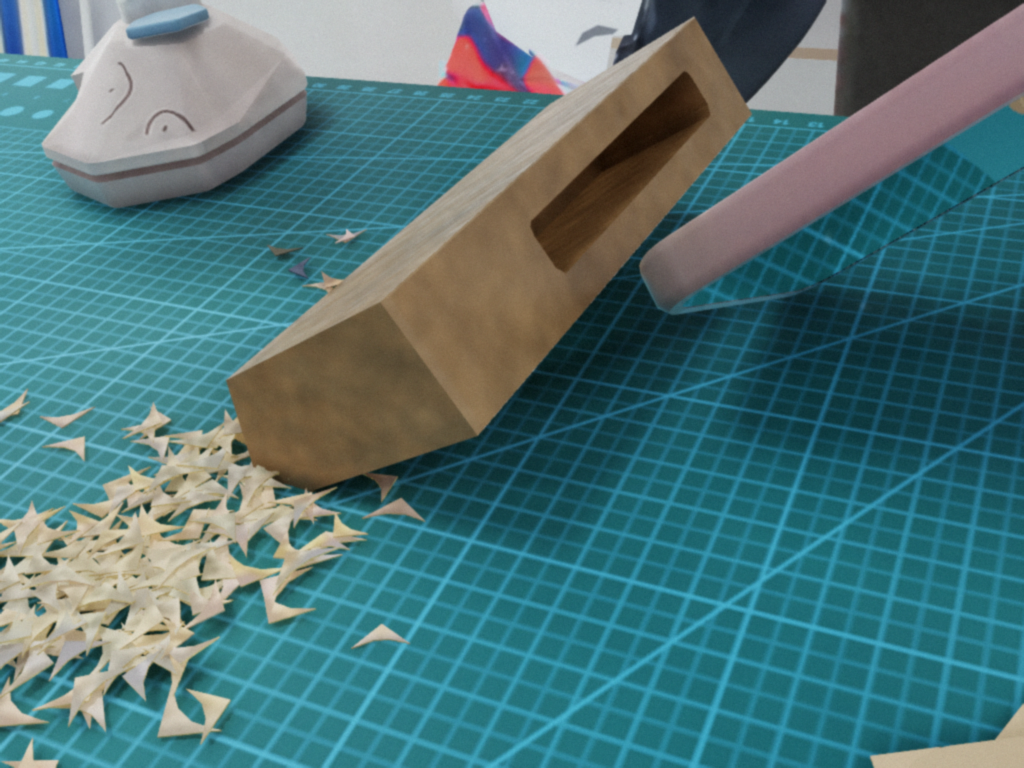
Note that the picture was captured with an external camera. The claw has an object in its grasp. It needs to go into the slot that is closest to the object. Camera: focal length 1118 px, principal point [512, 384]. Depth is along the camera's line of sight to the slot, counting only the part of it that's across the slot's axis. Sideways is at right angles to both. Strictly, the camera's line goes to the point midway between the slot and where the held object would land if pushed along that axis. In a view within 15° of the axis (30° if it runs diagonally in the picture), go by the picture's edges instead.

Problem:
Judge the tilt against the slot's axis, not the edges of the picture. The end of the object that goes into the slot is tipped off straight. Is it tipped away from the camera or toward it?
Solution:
toward
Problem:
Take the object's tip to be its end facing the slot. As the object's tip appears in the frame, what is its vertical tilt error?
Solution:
Tip tilted down
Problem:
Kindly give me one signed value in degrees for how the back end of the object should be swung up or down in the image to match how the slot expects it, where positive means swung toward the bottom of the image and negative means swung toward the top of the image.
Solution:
+8.6°
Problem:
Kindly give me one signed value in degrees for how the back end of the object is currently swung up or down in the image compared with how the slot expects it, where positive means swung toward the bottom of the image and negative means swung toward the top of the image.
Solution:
-8.6°
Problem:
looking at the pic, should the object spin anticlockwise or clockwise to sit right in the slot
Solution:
anticlockwise
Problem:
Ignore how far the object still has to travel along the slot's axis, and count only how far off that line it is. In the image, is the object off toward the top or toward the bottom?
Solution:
Bottom
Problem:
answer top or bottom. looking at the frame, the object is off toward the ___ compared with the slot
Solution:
bottom
